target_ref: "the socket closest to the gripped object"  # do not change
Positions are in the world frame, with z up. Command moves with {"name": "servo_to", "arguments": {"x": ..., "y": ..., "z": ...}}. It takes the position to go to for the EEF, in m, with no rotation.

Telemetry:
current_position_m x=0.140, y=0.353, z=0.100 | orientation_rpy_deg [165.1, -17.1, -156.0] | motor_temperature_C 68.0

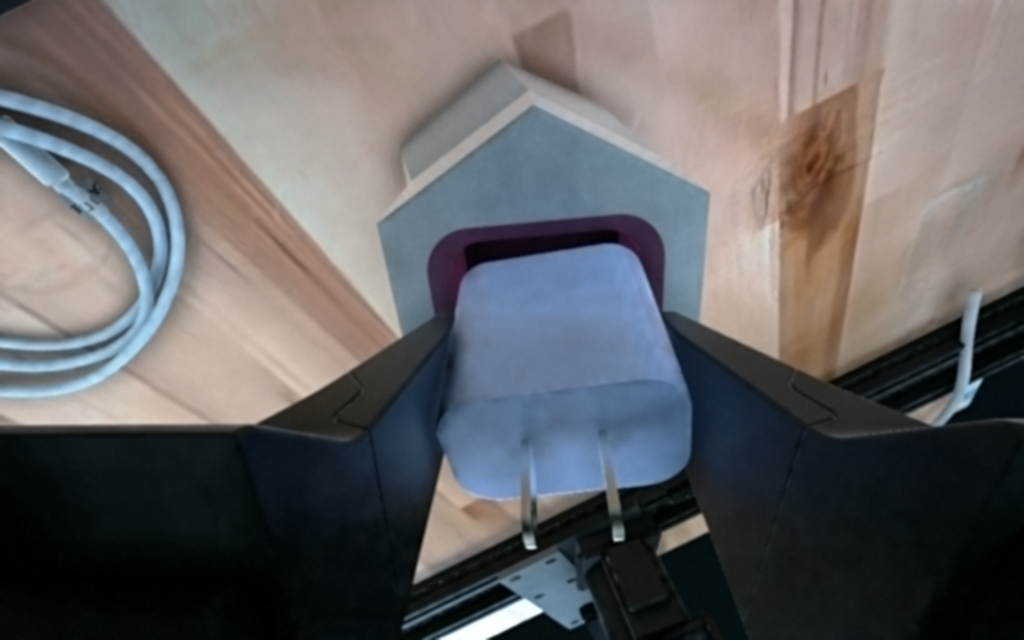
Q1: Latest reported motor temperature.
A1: 68.0 C
